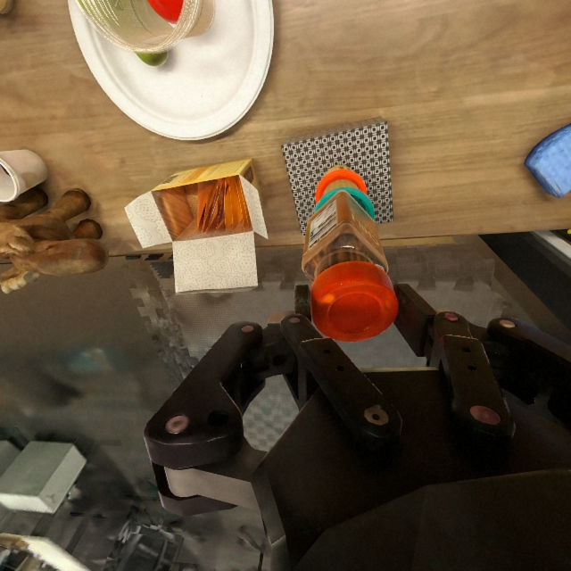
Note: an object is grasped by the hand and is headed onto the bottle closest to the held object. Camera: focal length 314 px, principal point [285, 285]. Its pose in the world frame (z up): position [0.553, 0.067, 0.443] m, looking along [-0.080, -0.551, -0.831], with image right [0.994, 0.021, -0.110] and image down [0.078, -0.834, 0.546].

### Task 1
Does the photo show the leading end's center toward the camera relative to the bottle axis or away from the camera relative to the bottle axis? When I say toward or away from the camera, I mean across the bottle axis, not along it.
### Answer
toward

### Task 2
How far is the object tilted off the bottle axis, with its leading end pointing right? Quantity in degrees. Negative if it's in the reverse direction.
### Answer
-5

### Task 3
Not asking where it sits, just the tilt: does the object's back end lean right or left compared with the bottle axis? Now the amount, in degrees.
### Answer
right, 5 degrees

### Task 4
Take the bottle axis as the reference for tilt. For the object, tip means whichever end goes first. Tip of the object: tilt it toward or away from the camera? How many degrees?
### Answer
Away, 7°

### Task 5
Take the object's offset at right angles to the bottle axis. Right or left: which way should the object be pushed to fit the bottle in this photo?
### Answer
It should be pushed to the left.

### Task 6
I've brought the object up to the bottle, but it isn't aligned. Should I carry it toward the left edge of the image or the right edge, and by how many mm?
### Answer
The left edge, 2 mm

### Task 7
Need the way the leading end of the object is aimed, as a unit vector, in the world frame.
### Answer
[-0.11, 0.10, -0.99]

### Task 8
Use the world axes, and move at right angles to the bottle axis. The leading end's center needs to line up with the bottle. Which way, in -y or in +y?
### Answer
-y

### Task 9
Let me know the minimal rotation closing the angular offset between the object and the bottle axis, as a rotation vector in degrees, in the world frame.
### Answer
[-6, -6, 0]

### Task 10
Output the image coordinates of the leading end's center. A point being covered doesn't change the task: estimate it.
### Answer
[350, 294]

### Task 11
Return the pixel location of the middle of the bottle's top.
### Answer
[345, 289]

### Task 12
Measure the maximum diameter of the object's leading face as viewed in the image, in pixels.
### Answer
83 px

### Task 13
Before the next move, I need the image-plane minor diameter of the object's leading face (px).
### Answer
61 px

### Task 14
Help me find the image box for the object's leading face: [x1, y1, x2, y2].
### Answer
[309, 260, 391, 322]

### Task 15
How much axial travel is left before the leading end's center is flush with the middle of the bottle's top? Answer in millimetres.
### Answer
12 mm

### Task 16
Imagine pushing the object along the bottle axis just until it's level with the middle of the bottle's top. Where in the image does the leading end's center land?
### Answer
[348, 282]
